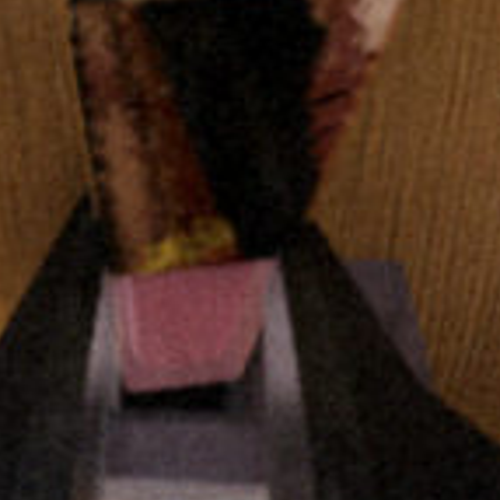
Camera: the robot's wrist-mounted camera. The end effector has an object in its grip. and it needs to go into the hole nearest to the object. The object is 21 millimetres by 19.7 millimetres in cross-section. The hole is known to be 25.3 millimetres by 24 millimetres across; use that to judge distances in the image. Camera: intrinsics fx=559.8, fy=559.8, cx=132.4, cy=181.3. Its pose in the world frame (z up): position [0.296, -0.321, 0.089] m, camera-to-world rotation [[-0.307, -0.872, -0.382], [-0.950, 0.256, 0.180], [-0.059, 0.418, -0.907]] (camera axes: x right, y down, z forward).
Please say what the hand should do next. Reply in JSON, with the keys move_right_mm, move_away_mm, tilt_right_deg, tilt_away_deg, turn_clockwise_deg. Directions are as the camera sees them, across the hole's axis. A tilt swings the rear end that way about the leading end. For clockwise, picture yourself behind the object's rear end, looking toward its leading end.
{"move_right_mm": 0.4, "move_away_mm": 0.0, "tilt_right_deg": 0, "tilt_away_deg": 1, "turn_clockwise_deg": 9}
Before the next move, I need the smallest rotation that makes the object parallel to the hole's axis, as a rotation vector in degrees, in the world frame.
[0, 1, 0]
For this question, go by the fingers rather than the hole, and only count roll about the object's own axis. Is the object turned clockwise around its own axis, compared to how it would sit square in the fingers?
no
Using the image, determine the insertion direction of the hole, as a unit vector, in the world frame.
[-0.83, 0.26, -0.49]
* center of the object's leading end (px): (174, 327)
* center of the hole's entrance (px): (175, 340)
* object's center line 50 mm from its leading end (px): (186, 164)
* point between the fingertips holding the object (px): (188, 191)
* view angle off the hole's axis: 20°
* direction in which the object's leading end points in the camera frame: [0.03, 0.57, 0.82]
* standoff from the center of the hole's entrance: 6.5 mm
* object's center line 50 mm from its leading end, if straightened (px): (183, 155)
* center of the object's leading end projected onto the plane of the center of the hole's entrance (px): (173, 340)
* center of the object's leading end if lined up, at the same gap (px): (176, 328)
